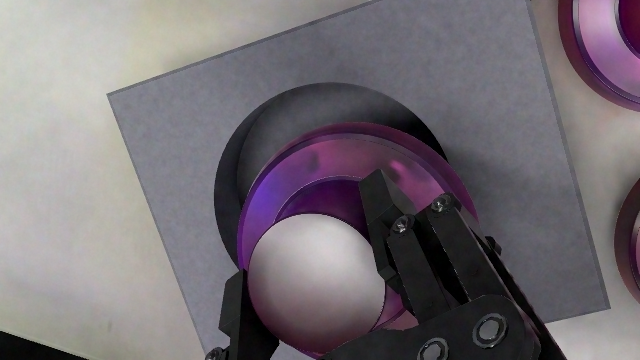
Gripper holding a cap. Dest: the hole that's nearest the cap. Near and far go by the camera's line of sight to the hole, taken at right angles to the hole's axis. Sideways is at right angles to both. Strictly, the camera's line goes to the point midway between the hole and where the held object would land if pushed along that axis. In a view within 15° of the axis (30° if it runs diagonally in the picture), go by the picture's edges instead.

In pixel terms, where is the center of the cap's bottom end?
(354, 246)

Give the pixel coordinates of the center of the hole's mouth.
(331, 205)

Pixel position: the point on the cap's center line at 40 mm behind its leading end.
(321, 277)

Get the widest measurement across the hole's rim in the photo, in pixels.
245 px

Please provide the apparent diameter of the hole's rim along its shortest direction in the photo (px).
234 px

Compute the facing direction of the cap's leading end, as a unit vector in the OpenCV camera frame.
[0.27, -0.10, 0.96]

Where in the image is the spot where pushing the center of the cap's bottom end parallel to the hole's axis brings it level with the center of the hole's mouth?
(356, 240)

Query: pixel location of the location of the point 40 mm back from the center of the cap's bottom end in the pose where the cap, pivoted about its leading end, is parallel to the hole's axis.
(339, 294)

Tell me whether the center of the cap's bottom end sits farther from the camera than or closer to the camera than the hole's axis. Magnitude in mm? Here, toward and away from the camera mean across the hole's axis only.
Farther, 7.6 mm

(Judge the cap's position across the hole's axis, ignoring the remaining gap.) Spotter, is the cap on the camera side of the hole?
No

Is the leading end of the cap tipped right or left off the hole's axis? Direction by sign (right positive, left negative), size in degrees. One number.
9

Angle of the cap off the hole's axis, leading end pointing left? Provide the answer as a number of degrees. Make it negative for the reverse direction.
-9

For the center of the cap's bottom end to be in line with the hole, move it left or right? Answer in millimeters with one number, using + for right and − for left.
-11.9

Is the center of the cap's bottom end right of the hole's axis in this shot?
Yes

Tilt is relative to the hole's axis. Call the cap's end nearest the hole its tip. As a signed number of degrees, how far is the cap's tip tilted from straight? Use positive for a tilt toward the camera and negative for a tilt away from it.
-3°

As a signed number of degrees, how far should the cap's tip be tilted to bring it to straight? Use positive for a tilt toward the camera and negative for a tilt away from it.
+3°
